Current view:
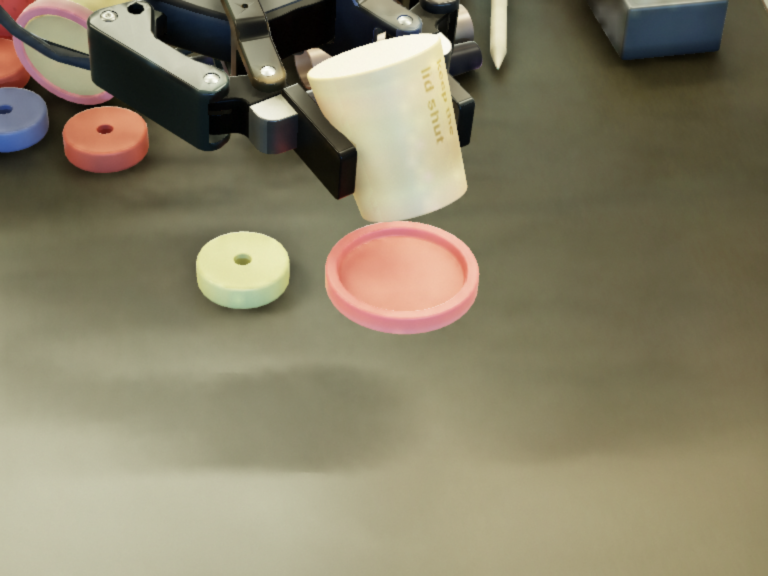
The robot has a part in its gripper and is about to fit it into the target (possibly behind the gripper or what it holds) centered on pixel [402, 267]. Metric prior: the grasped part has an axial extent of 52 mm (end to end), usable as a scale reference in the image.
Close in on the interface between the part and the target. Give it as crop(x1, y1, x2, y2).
crop(200, 10, 630, 440)
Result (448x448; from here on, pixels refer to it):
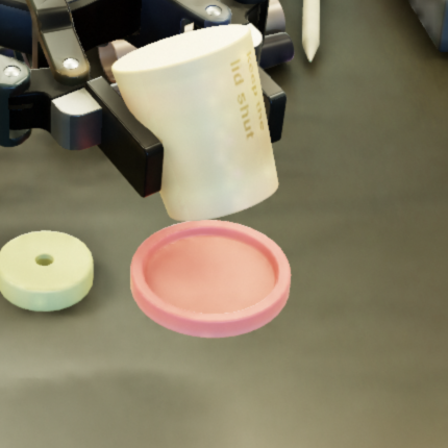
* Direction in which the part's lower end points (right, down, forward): [0.27, 0.91, 0.32]
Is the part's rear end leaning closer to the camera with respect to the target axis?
No
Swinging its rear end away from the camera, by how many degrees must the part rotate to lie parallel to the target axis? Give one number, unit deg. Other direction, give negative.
-20
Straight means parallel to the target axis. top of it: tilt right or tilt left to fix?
right
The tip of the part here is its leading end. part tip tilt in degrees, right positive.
18
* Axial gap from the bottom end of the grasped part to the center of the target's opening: 28.1 mm
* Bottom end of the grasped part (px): (223, 199)
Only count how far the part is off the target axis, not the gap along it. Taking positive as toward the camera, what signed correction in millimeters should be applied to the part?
+1.6 mm
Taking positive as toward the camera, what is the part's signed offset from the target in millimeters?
-1.6 mm
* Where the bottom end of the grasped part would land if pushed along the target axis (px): (220, 265)
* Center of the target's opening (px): (210, 268)
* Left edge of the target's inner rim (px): (142, 264)
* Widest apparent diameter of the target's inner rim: 134 px
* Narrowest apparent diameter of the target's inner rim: 86 px
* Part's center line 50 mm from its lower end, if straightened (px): (230, 71)
